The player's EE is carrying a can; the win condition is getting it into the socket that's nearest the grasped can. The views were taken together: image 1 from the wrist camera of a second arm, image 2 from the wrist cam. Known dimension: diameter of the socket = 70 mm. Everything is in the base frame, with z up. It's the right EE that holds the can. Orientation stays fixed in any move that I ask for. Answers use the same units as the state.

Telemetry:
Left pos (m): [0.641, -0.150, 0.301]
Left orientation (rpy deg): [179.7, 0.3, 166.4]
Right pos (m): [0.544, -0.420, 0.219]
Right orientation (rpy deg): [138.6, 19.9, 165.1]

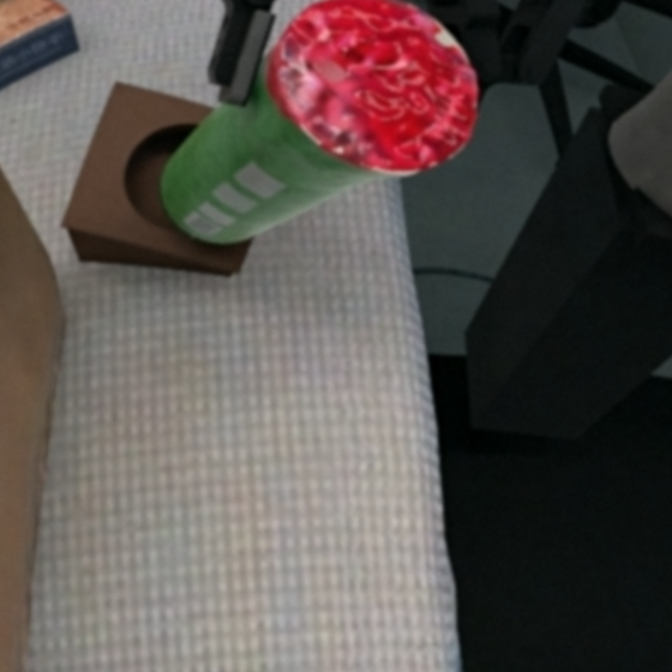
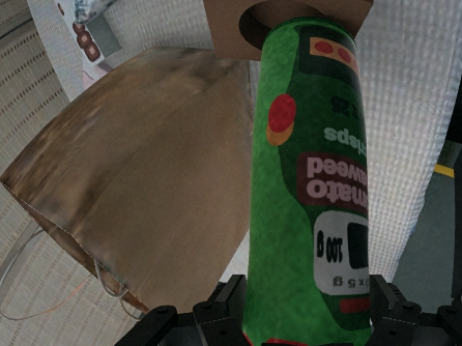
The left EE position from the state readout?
[0.641, -0.150, 0.301]
